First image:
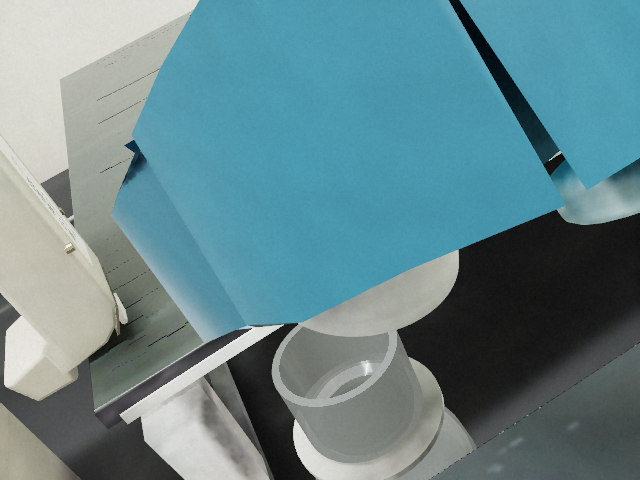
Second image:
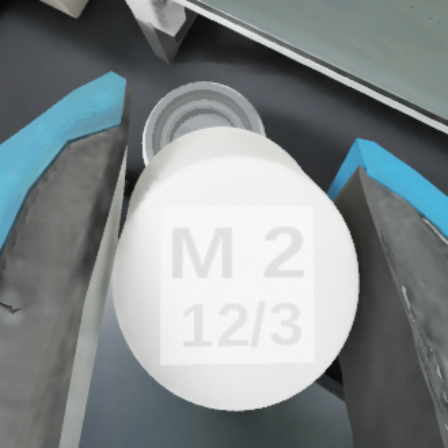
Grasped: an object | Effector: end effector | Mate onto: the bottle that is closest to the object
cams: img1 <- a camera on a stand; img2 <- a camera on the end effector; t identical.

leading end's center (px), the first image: (362, 264)
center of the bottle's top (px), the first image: (332, 351)
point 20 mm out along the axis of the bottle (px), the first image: (304, 296)
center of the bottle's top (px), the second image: (202, 139)
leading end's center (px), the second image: (222, 221)
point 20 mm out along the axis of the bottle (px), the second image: (201, 136)
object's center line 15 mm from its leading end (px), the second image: (229, 251)
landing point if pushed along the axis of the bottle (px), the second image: (219, 207)
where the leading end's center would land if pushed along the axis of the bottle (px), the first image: (401, 354)

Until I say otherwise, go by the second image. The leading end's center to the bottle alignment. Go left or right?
left

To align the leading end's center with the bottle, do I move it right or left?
left

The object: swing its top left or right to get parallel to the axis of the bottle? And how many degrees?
3.3° left

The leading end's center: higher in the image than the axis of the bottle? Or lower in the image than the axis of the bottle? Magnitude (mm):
18.9 mm lower

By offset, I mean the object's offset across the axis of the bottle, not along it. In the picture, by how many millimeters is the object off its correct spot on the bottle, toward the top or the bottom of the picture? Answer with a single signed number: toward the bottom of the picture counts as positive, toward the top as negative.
+18.9 mm

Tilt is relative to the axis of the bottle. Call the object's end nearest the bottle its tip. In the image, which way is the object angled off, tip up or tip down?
Tip up

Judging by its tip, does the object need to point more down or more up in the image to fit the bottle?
down
